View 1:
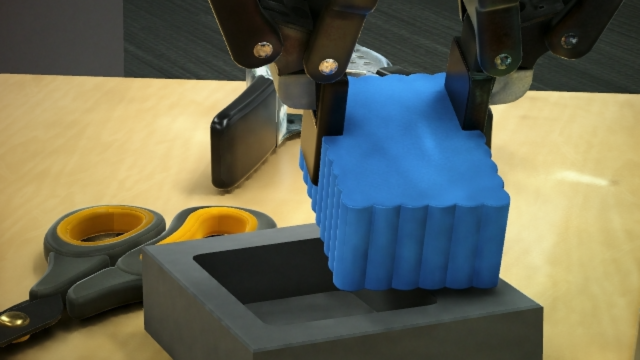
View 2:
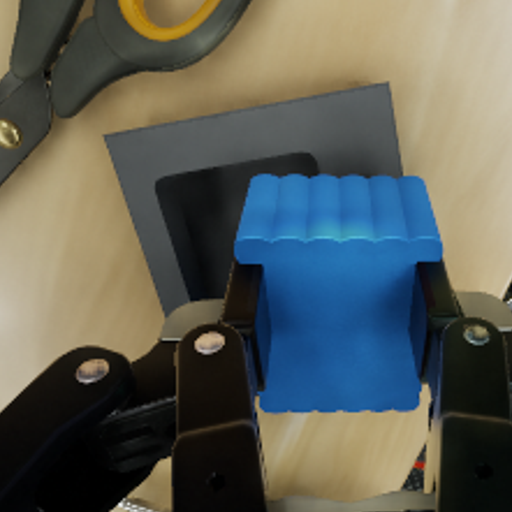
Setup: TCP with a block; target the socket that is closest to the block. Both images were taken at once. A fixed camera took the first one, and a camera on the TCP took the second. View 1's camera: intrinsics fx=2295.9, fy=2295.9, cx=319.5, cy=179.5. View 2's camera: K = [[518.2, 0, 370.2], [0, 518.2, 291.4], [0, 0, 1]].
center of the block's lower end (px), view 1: (395, 222)
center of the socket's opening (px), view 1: (311, 278)
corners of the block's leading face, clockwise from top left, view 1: (296, 159), (449, 153), (500, 289), (336, 297)
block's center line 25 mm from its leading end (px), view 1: (405, 151)
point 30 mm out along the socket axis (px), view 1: (309, 176)
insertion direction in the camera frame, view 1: [0.01, 0.96, 0.29]
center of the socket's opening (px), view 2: (260, 268)
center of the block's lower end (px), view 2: (339, 269)
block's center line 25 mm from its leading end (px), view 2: (342, 329)
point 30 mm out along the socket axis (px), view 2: (243, 303)
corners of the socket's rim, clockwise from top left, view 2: (150, 178), (315, 148), (356, 347), (213, 372)
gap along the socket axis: 13.4 mm
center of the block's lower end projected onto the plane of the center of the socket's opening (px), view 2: (340, 256)
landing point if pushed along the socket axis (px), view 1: (395, 267)
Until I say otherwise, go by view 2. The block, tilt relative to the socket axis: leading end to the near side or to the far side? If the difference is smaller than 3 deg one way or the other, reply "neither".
near side
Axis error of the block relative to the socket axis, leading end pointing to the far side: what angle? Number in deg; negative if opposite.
-20
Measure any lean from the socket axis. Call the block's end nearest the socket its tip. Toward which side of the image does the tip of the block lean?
Left
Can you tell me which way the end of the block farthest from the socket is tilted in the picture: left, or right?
Right
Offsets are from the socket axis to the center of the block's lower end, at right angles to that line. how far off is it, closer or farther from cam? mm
closer, 11.0 mm
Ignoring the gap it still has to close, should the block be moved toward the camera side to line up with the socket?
No
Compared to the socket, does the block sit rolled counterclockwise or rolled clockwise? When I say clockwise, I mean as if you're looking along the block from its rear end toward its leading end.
clockwise
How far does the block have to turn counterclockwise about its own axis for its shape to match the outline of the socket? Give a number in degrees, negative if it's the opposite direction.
11
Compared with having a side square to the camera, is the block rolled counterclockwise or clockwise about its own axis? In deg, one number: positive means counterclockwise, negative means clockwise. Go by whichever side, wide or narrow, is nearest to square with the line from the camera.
-2
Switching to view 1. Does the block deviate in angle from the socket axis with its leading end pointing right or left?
left
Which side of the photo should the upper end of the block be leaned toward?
The left.
